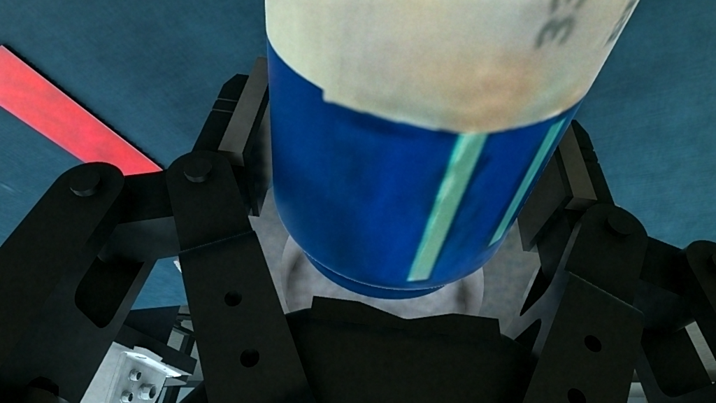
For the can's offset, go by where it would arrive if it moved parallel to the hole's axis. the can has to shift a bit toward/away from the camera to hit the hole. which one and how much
toward, 5.7 mm
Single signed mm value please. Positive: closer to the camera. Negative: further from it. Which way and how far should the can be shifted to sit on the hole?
5.7
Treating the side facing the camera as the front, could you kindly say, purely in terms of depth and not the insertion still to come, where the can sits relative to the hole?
Behind it
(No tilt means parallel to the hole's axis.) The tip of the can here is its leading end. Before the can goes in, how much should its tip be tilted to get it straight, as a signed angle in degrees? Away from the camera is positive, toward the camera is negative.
+11°
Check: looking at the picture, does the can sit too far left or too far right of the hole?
Too far left
